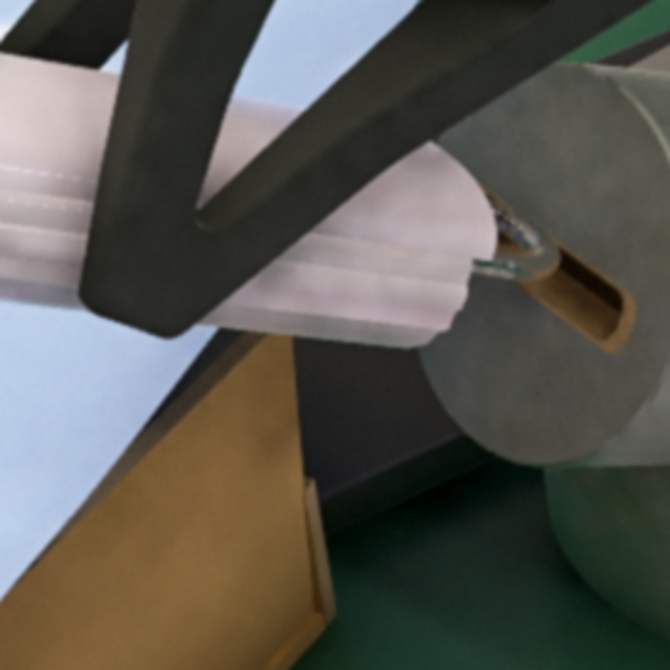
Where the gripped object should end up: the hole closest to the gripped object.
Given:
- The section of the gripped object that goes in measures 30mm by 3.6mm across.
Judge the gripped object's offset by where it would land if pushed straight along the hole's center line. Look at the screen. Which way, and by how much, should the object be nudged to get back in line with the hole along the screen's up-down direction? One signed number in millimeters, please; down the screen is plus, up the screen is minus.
+4 mm

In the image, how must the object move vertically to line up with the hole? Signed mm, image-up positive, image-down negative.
-4 mm

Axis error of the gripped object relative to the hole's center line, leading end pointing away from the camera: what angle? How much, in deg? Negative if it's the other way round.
-1

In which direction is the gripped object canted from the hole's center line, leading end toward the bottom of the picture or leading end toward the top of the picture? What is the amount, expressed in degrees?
4 deg down

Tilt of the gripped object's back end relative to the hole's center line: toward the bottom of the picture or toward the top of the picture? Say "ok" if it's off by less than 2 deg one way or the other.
up

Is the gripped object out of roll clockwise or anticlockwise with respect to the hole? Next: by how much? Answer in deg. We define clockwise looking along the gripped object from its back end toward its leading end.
2 deg anticlockwise

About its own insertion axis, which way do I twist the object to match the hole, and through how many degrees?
Clockwise, through 2 degrees.

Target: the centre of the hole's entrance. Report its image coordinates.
[539, 264]

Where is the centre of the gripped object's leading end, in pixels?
[535, 234]

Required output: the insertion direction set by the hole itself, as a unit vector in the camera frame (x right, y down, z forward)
[0.72, -0.01, 0.69]

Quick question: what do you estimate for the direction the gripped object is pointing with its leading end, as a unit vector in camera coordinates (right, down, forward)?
[0.73, 0.07, 0.68]

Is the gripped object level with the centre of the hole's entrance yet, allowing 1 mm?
yes

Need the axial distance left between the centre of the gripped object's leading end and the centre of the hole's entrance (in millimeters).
1

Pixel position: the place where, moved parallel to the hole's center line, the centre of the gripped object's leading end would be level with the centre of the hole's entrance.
[538, 235]
